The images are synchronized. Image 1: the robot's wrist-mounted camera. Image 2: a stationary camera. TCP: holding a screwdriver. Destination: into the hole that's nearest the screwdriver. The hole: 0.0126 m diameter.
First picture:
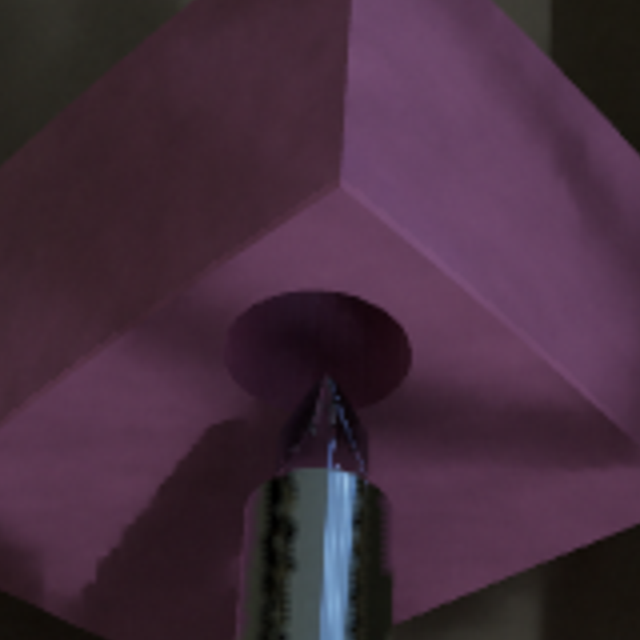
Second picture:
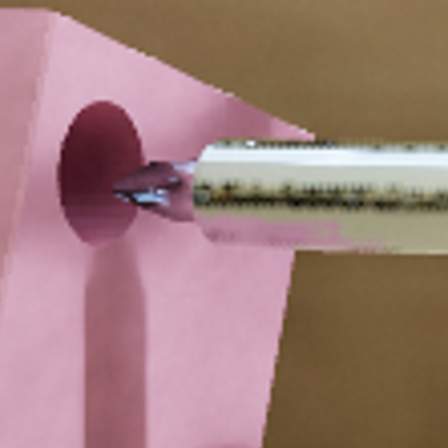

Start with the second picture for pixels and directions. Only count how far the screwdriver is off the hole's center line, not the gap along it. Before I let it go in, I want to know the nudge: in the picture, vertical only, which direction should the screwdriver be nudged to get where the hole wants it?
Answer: Up
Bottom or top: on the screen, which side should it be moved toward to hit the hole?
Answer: top
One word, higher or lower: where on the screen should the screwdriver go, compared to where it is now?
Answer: higher
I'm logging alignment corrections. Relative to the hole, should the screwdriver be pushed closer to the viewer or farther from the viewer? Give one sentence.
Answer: It should be pushed closer to the viewer.
